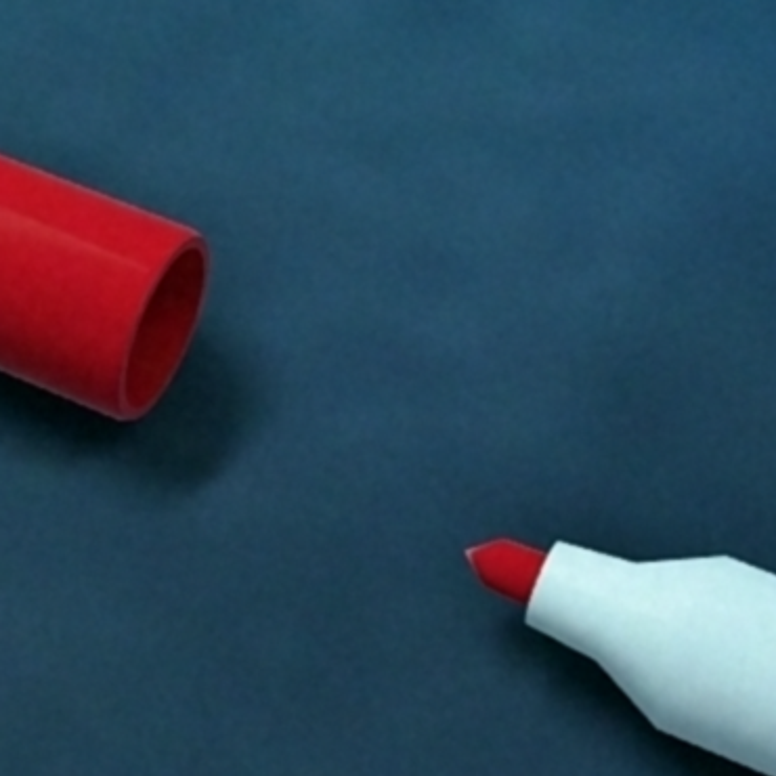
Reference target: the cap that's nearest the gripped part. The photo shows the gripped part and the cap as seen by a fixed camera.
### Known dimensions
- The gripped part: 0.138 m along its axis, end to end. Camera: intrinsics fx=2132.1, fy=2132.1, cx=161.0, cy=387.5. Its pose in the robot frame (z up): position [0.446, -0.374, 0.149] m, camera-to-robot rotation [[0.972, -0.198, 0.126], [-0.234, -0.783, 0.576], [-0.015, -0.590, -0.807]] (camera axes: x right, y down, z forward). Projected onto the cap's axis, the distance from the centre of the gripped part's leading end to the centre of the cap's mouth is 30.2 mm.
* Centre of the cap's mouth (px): (165, 328)
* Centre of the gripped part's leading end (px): (464, 551)
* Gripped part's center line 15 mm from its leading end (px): (647, 624)
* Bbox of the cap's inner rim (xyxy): [124, 248, 203, 408]
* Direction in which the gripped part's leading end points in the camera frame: [-0.88, -0.35, 0.31]
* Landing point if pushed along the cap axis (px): (123, 408)

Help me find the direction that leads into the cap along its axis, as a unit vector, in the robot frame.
[-0.75, 0.66, 0.00]

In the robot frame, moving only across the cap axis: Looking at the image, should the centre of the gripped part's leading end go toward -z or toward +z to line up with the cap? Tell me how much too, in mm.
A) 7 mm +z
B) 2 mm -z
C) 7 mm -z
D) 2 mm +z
D

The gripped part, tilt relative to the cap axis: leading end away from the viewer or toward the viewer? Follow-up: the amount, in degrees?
2 degrees away

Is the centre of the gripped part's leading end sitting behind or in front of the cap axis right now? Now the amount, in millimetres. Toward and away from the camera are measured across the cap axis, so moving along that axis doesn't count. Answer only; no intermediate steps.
2 mm in front

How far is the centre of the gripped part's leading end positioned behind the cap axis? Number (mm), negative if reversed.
-2

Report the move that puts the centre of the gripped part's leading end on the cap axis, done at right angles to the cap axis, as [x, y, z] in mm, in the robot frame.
[4.9, 5.7, 2.1]
